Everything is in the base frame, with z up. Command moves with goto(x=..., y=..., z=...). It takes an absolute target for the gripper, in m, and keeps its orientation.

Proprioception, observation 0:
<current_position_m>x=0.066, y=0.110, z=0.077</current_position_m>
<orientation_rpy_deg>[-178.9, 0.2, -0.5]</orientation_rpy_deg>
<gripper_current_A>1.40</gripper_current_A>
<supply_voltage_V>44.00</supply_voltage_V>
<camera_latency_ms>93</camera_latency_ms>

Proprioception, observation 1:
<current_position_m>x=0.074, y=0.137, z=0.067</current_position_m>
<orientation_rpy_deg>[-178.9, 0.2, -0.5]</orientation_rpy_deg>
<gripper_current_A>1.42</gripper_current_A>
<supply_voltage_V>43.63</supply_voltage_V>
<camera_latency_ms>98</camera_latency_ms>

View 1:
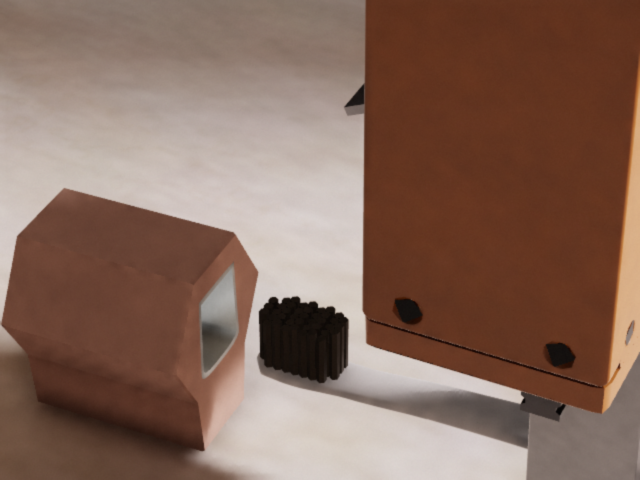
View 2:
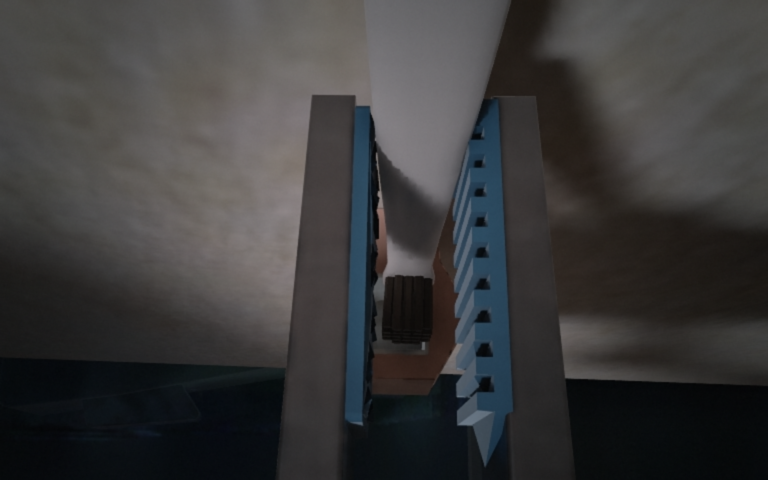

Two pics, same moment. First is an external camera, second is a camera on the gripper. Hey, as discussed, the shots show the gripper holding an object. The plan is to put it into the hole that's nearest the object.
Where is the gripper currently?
x=0.074, y=0.137, z=0.067
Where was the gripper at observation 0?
x=0.066, y=0.110, z=0.077
